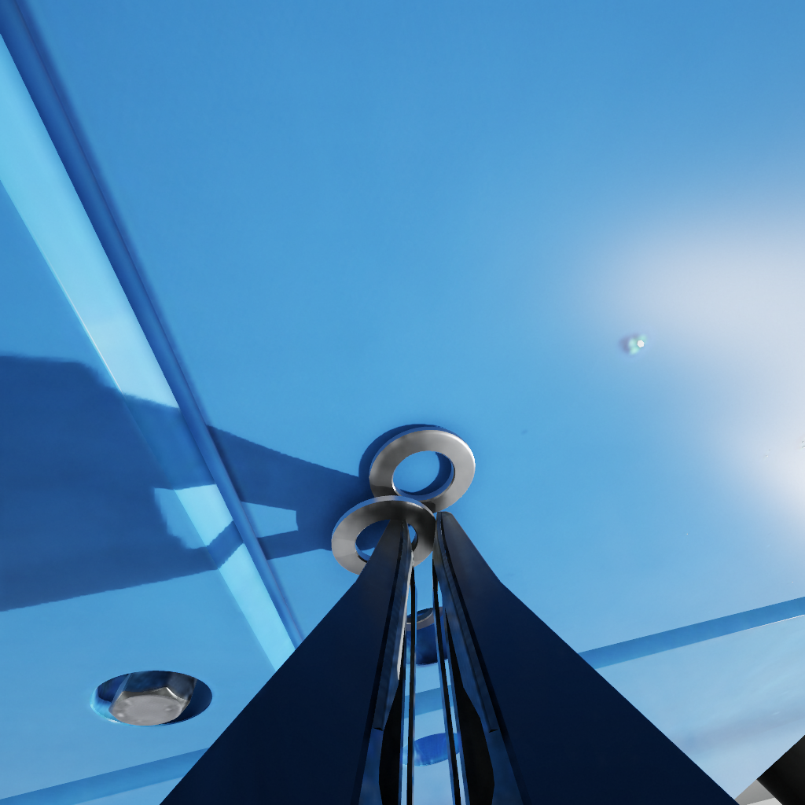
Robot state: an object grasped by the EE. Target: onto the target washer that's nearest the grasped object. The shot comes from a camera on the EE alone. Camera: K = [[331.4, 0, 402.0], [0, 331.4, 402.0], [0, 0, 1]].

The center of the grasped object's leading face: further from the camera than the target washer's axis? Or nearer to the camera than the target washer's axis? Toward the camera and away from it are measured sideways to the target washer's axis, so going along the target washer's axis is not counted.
Further

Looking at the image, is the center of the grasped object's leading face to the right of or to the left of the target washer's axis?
Left

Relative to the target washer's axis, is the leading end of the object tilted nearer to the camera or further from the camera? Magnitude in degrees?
0°

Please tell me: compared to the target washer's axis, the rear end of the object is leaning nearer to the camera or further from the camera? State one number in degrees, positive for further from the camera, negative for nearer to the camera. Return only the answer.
0
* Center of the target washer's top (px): (423, 477)
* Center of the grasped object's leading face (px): (385, 535)
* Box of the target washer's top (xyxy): [370, 431, 476, 518]
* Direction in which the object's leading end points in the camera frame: [-0.16, -0.45, 0.88]
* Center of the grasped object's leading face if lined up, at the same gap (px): (426, 486)
